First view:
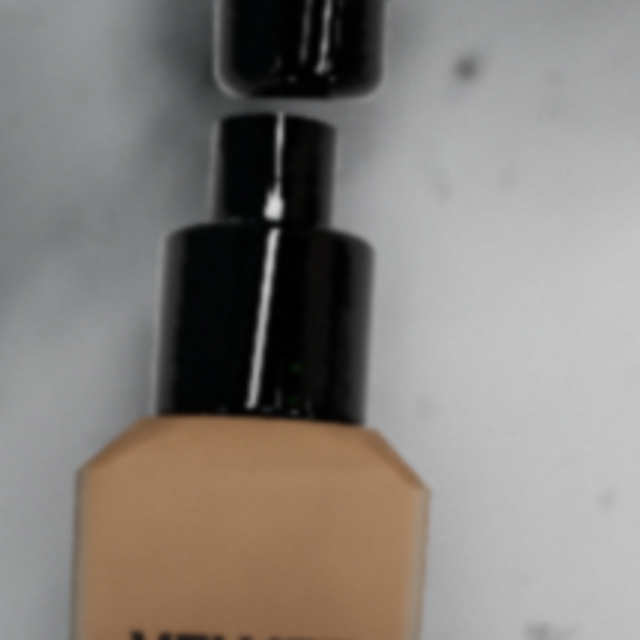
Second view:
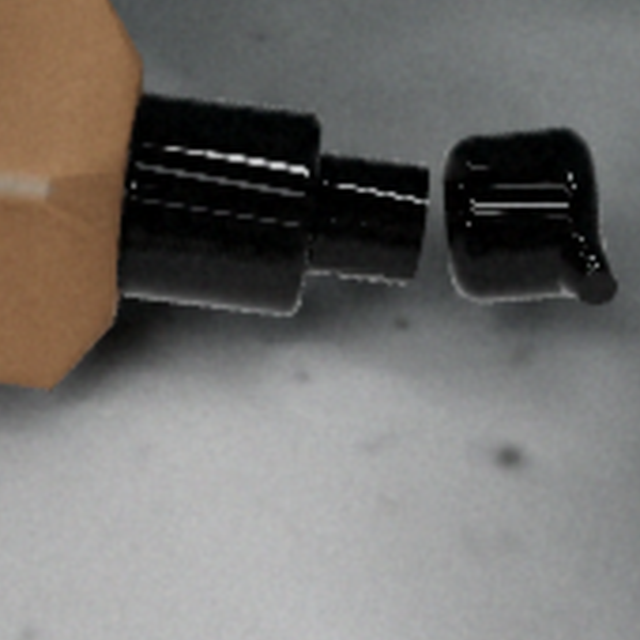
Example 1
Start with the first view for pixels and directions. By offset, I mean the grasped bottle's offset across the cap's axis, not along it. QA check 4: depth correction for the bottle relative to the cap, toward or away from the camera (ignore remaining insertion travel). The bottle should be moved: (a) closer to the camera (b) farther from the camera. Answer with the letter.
a

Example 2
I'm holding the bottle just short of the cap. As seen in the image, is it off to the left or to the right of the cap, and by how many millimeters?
To the left, 2 mm

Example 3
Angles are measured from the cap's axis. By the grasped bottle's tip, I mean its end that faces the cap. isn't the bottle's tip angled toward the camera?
no
